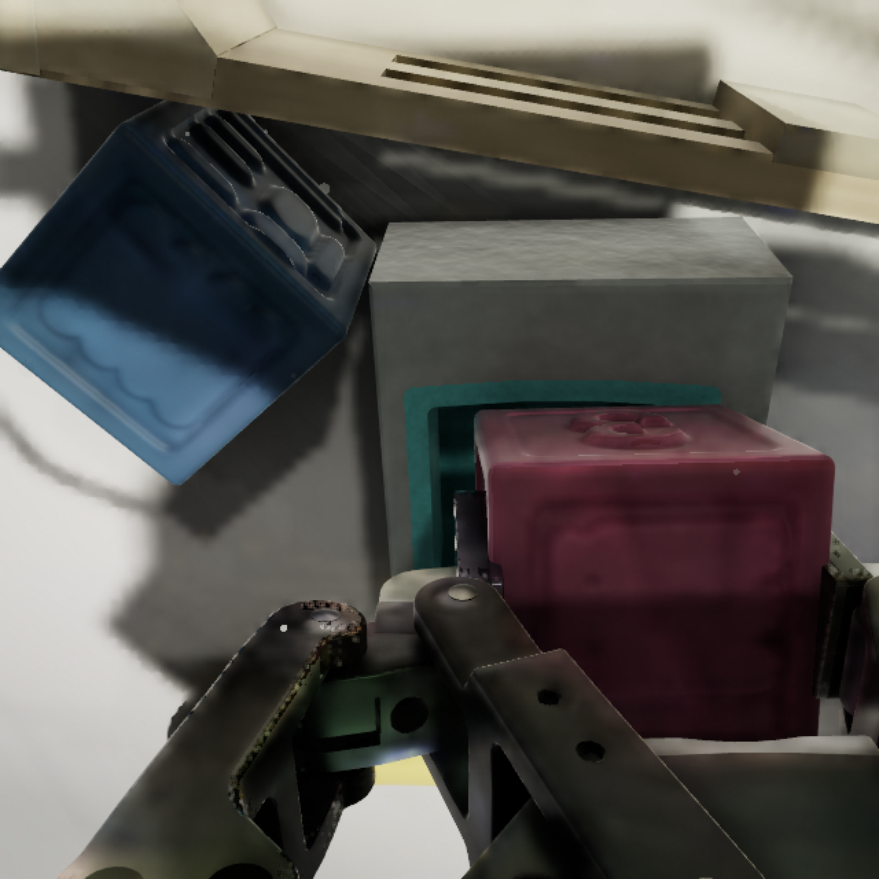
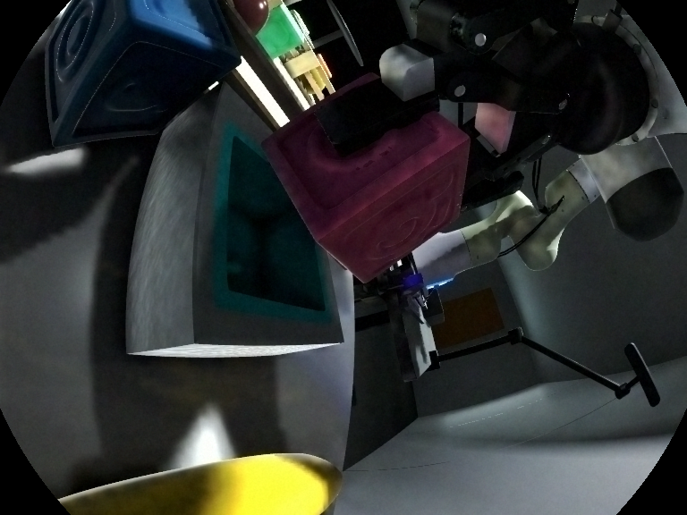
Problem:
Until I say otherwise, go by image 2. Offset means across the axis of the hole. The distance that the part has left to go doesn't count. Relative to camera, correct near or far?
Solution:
Near

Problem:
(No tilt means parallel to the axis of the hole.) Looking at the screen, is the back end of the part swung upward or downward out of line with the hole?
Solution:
upward

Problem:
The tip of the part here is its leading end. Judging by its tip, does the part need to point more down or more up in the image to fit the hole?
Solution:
up

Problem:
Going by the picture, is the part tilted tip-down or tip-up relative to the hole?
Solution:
tip-down

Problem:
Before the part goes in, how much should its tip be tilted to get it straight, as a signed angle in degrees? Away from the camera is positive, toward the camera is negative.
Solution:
+14°

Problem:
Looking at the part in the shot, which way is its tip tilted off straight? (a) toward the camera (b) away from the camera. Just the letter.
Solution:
a

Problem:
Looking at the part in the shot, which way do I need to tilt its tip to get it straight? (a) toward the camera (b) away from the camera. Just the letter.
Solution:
b
